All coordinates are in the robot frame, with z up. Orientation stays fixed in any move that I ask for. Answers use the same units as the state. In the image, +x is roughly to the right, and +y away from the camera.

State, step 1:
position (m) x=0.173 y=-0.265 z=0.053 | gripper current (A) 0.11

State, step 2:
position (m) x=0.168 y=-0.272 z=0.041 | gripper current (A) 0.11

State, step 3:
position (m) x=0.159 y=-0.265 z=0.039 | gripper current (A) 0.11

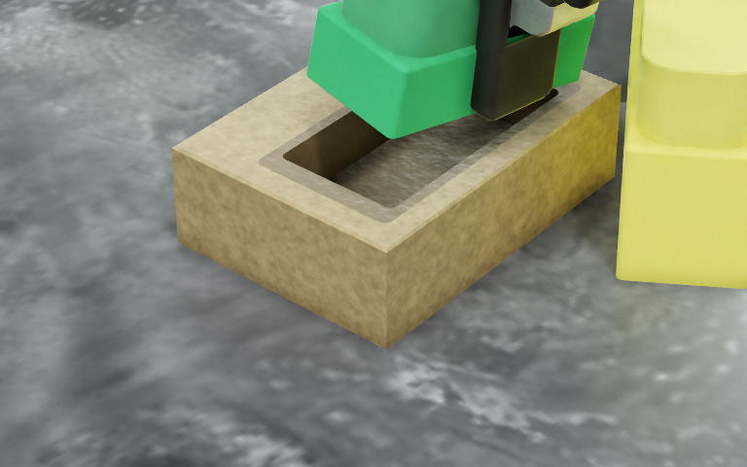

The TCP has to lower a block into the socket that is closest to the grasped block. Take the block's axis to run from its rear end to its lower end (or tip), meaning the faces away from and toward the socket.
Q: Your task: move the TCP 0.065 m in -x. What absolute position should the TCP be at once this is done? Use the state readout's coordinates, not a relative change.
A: x=0.094 y=-0.265 z=0.039
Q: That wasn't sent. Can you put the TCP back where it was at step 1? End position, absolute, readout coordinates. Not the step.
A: x=0.173 y=-0.265 z=0.053
